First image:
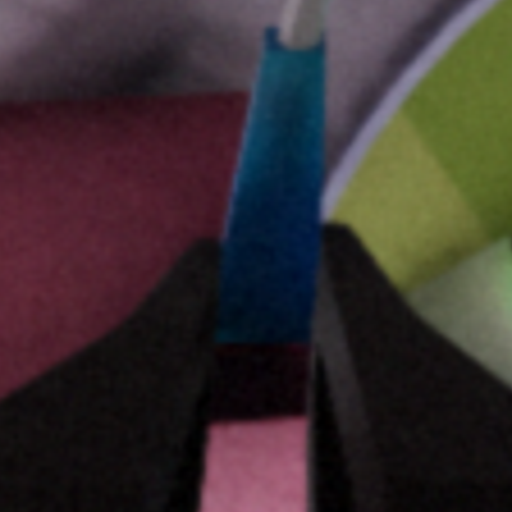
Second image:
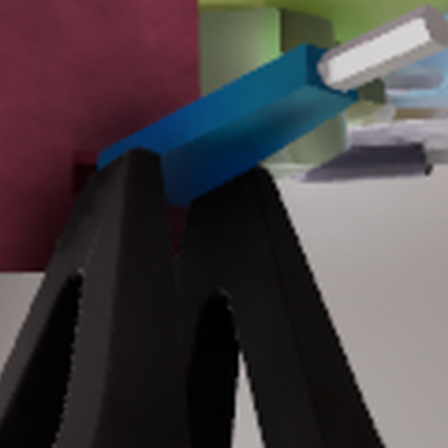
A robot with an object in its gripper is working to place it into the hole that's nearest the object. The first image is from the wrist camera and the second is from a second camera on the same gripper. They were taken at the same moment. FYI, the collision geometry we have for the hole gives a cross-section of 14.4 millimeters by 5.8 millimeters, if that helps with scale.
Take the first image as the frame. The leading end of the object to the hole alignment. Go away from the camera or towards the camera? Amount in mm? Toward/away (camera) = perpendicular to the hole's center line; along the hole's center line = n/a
0 mm
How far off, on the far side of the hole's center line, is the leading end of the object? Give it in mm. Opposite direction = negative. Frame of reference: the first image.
0
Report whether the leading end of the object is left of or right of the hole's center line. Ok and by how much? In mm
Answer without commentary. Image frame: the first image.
right, 3 mm
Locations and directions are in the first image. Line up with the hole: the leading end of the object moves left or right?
left
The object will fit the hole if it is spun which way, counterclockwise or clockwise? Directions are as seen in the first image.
counterclockwise
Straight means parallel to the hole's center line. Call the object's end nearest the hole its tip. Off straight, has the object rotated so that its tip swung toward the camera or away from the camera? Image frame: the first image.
Toward the camera
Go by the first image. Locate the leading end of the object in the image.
(261, 335)
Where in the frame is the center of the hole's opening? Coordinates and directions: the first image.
(238, 334)
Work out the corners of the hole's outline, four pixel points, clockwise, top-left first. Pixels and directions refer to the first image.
(174, 320), (293, 311), (301, 349), (181, 358)
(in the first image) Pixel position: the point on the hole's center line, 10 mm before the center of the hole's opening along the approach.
(244, 280)
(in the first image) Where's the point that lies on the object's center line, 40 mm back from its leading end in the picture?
(300, 37)
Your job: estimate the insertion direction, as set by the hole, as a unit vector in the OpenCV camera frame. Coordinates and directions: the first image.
[-0.10, 0.61, 0.79]
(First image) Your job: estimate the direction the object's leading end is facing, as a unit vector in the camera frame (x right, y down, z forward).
[-0.12, 0.77, 0.63]
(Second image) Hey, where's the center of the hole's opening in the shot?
(120, 174)
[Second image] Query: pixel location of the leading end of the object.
(140, 181)
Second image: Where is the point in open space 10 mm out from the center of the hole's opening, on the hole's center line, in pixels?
(156, 168)
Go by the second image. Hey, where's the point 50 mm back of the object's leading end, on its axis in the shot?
(410, 32)
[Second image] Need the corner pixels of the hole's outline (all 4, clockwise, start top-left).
(72, 150), (166, 155), (167, 198), (71, 194)
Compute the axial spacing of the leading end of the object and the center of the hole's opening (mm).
1 mm
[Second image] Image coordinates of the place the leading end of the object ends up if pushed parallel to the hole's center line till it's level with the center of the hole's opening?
(137, 182)
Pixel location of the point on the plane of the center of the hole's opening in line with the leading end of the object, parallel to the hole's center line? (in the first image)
(260, 339)
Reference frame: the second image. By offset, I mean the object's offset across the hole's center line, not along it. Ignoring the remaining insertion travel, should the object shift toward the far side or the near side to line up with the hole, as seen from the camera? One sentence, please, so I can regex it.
It should shift toward the near side.
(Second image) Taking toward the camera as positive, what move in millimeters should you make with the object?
2 mm
